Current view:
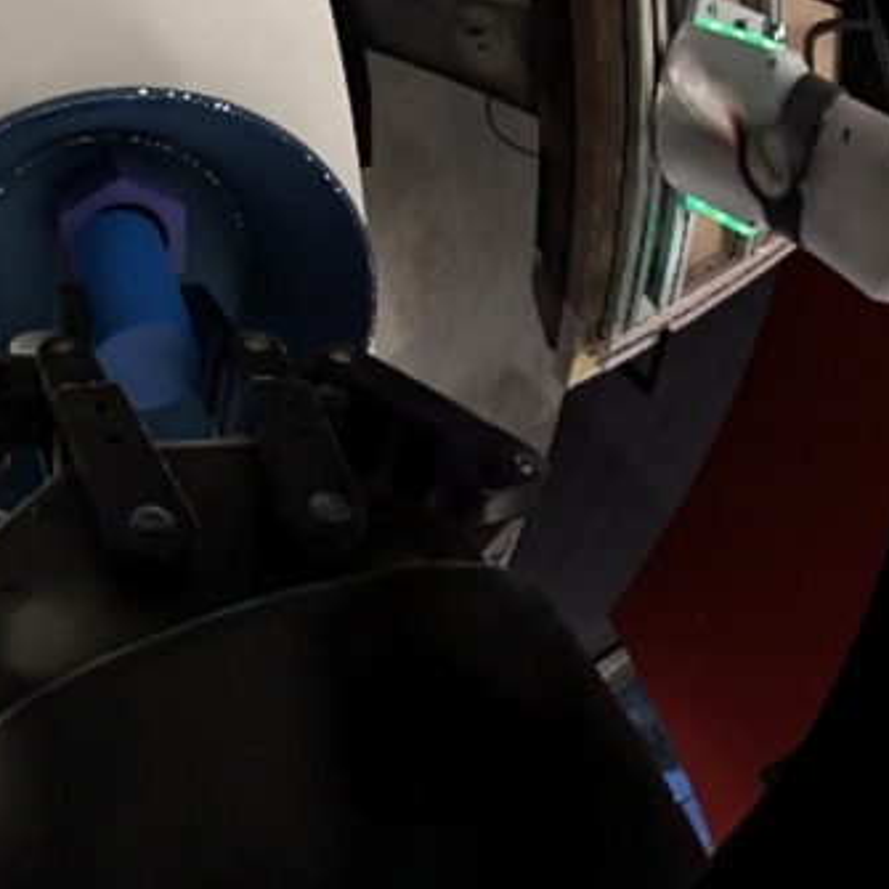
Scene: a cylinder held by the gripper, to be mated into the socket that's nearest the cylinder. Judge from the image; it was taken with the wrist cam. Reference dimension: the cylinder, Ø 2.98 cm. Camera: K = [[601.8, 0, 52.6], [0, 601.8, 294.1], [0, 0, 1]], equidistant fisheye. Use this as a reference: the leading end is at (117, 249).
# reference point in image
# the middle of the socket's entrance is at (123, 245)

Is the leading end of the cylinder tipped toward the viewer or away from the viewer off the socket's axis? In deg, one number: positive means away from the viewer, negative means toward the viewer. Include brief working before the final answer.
Leading end at (117, 249)
50 mm back along its center line: (138, 346)
If it were straight, that would be at (139, 334)
The difference has a component of 12.1 px away from the viewer
At about 3.1 px/mm, that's 12.1 / 3.1 = 3.9 mm
Its back end leans asin(3.9 / 50) = 4° that way, so its leading end points toward the viewer
Final answer: -4
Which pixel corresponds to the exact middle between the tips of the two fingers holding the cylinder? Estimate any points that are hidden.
(129, 315)
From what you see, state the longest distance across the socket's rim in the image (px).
91 px
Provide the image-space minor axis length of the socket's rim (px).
81 px
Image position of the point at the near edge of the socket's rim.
(112, 204)
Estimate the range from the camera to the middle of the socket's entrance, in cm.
20.2 cm
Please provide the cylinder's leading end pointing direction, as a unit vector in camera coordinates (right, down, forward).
[-0.03, -0.57, 0.82]
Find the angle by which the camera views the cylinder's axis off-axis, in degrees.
31°
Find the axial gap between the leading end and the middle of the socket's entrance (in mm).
2.4 mm
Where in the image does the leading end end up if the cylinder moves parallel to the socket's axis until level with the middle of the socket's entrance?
(116, 246)
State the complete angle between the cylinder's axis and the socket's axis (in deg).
5°
